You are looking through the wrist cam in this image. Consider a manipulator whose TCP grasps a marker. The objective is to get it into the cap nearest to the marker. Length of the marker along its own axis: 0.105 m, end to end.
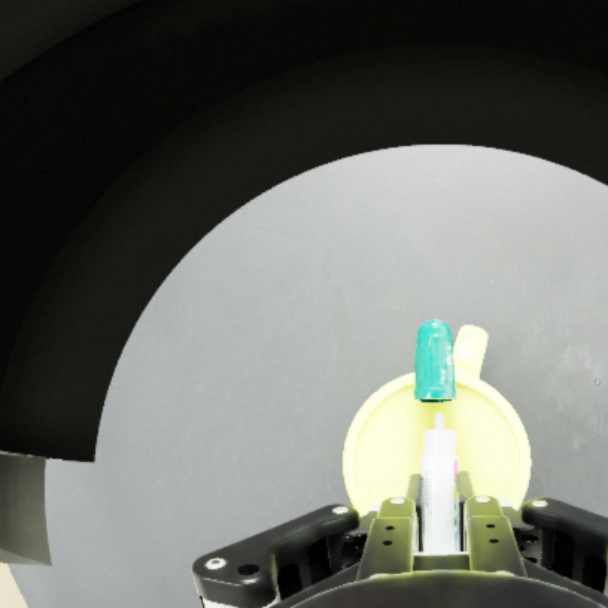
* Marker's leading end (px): (439, 412)
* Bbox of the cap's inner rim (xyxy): [417, 398, 452, 402]
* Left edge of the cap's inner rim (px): (417, 400)
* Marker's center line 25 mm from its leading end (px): (440, 471)
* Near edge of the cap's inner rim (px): (435, 398)
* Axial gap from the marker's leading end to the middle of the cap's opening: 4.9 mm
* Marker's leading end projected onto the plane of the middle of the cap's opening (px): (439, 400)
